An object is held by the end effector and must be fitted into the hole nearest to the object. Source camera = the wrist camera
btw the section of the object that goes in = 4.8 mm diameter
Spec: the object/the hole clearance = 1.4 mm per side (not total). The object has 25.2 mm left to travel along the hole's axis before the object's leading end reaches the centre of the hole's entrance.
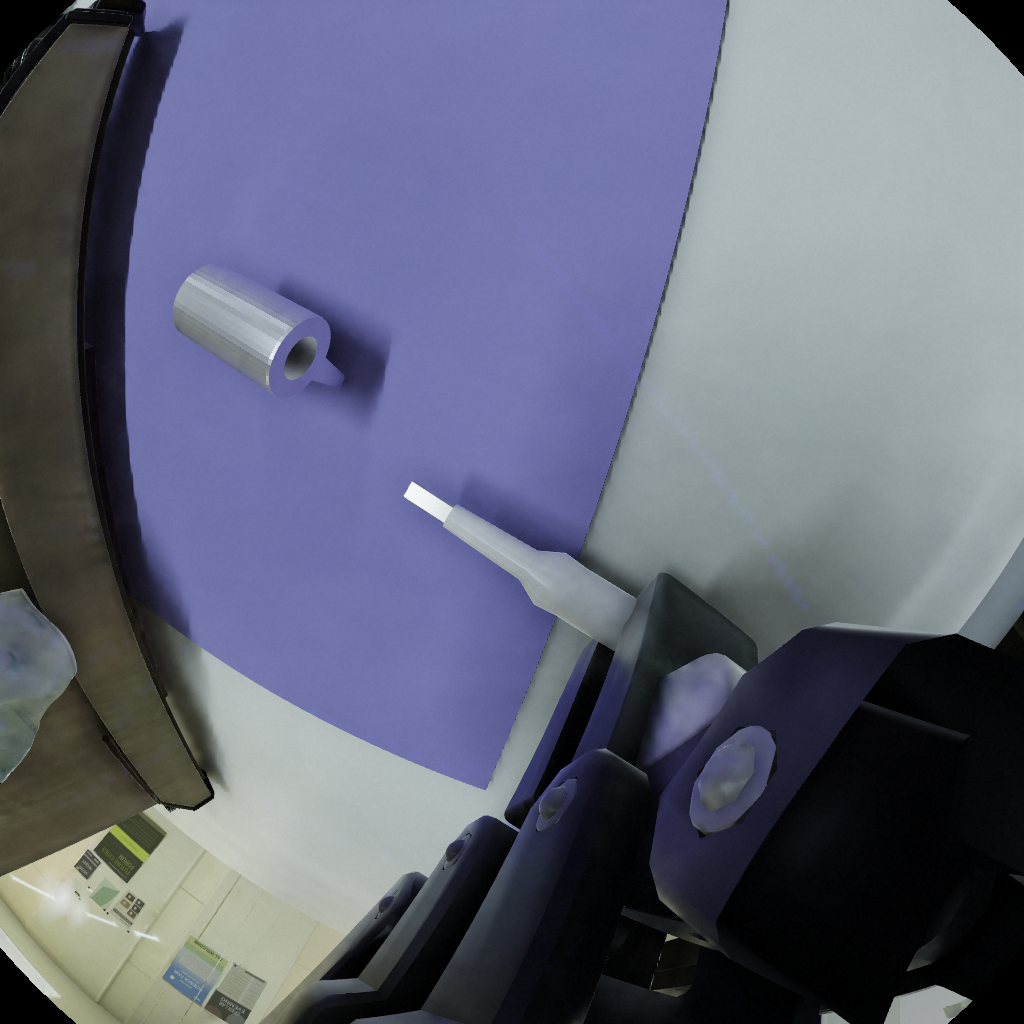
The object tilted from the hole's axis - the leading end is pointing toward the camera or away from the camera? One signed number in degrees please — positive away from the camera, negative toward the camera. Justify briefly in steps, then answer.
If it were straight, the object would be seen about 77° from end-on
It's seen about 76° from end-on
Its tail end leans 77 - 76 = 1° toward the camera, so its leading end points away from the camera
So: 1
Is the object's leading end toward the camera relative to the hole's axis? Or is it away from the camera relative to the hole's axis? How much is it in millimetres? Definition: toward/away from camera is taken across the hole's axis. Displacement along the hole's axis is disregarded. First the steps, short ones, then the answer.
Leading end at [408, 488], hole at [300, 358]
Gap along the axis ≈ 25.2 mm
Pushed straight in, it lands at [288, 410]
Its miss has a component of 17.6 px away from the camera
Scale that way ≈ 3.07 px/mm
Offset = 17.6 / 3.07 = 5.7 mm
So: Away, 5.7 mm
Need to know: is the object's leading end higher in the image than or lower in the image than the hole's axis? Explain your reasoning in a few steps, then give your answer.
Leading end at [408, 488], hole at [300, 358]
Gap along the axis ≈ 25.2 mm
Pushed straight in, it lands at [288, 410]
Its miss has a component of 50.5 px down in the image
Scale that way ≈ 6.18 px/mm
Offset = 50.5 / 6.18 = 8.2 mm
So: Lower
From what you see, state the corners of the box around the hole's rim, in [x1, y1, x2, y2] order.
[284, 336, 317, 379]
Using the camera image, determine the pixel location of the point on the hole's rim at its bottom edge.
[287, 378]
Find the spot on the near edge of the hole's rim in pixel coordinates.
[290, 350]
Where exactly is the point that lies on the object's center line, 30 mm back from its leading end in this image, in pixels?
[573, 593]
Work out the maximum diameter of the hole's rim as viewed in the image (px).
49 px
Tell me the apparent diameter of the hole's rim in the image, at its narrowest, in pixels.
25 px
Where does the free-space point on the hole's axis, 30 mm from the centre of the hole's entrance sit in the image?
[458, 453]
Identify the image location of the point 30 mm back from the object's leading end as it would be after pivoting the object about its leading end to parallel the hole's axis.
[573, 591]
